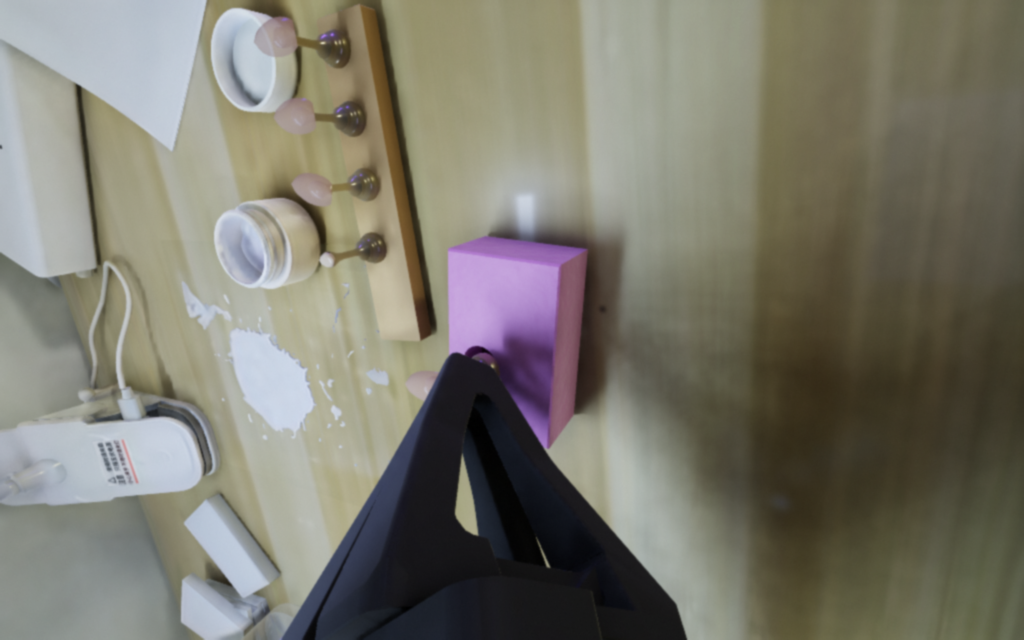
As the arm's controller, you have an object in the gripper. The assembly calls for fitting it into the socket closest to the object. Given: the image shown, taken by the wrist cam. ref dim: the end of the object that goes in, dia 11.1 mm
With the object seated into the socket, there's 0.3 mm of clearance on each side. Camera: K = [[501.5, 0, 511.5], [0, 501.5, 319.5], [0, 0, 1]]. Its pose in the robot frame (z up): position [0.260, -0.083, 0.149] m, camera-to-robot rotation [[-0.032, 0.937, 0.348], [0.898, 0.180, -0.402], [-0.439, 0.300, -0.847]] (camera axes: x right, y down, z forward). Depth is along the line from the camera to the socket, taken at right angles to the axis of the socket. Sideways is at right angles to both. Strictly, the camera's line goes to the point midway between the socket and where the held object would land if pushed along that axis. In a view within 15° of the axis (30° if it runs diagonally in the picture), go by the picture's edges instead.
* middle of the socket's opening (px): (479, 363)
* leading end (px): (485, 370)
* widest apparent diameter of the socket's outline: 37 px
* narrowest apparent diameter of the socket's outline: 30 px
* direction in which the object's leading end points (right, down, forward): [0.58, -0.10, 0.81]
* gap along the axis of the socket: 3 mm
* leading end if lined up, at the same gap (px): (475, 367)
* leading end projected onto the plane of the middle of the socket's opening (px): (490, 367)

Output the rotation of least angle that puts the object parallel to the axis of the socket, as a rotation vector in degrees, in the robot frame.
[-10, 10, 0]

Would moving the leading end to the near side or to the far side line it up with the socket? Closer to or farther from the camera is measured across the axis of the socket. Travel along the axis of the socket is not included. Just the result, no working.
far side

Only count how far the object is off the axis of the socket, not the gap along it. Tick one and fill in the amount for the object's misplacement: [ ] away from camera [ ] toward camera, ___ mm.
Toward camera, 2 mm

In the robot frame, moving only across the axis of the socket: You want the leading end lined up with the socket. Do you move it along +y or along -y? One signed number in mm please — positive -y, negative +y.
4

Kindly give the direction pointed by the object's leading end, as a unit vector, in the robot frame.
[0.17, 0.17, -0.97]

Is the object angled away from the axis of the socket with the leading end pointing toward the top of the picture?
no

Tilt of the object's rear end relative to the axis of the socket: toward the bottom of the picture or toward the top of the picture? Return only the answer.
up

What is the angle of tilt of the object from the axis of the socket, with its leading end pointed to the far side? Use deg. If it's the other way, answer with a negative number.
0
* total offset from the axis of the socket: 4 mm
